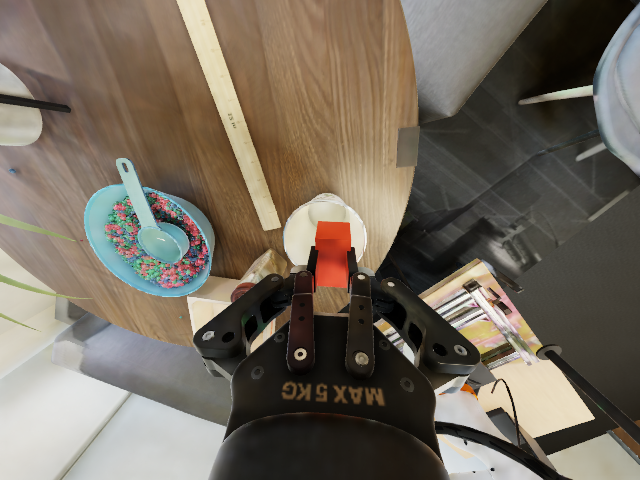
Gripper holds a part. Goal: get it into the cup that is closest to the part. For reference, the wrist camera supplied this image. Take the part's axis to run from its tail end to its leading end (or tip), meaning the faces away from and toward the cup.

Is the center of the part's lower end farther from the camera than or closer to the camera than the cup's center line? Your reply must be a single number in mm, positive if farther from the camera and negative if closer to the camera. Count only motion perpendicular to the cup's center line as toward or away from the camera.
0
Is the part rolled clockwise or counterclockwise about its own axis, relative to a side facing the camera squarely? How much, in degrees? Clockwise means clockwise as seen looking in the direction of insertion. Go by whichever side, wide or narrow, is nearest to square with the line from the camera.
counterclockwise, 1°
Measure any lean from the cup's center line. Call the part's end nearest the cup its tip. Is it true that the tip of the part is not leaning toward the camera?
No
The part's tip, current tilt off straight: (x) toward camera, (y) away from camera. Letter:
x
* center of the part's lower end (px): [333, 246]
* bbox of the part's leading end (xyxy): [317, 220, 350, 267]
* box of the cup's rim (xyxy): [285, 202, 364, 274]
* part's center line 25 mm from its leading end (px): [332, 262]
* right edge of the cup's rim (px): [364, 243]
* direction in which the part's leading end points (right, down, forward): [0.07, -0.57, 0.82]
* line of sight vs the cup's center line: 24°
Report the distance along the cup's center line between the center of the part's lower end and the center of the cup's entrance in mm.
Hard to tell at this size: probably 2 to 24 mm. A closer look would help.
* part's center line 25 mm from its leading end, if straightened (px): [333, 258]
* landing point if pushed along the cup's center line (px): [333, 242]
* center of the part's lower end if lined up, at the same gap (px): [323, 245]
